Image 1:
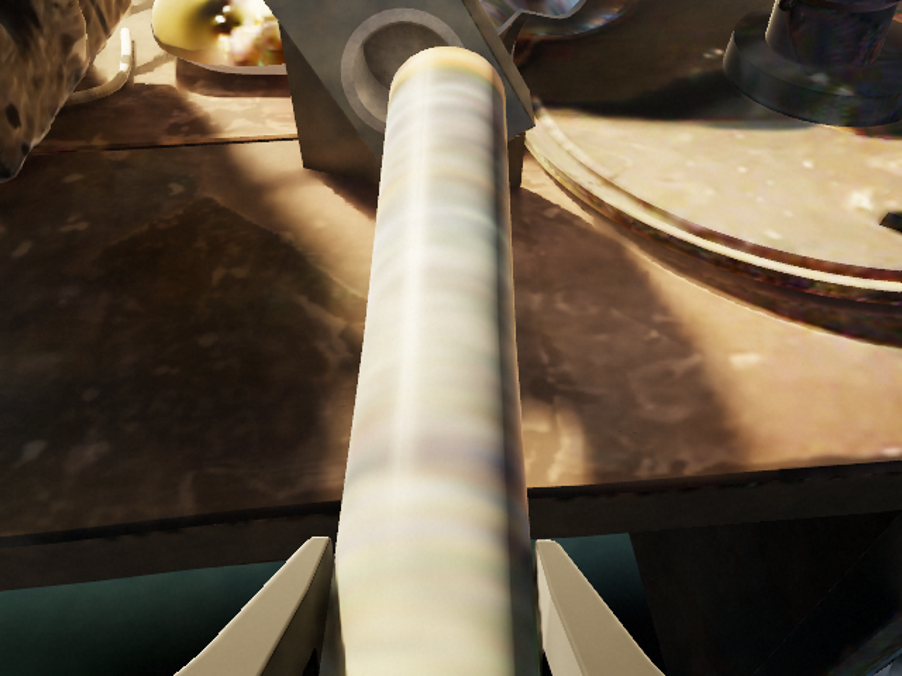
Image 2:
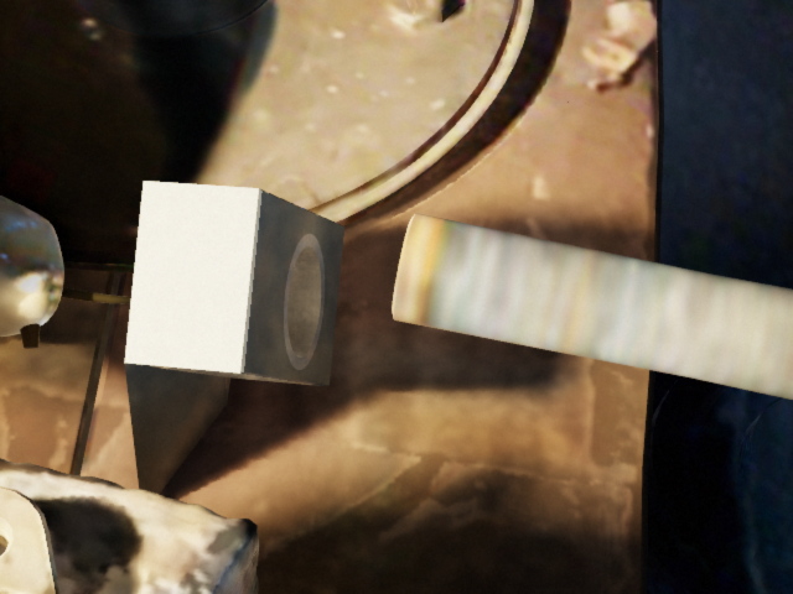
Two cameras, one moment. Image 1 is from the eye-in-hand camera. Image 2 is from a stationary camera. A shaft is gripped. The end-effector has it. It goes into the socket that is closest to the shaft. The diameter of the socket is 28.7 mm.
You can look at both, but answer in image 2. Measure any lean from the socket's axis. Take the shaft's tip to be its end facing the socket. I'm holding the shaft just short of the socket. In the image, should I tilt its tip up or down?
Down
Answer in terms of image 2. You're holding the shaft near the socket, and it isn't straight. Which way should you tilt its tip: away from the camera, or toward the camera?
away
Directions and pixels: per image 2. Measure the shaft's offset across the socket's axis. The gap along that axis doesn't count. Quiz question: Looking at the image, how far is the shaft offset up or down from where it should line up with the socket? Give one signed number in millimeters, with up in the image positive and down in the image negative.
+11 mm
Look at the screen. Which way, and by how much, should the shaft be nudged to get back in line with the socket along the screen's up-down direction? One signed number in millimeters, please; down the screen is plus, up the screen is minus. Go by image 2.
+11 mm
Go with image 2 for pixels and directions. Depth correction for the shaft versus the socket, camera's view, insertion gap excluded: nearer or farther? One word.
nearer
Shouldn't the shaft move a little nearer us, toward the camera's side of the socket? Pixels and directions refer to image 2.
Yes
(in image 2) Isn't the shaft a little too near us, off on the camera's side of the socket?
No
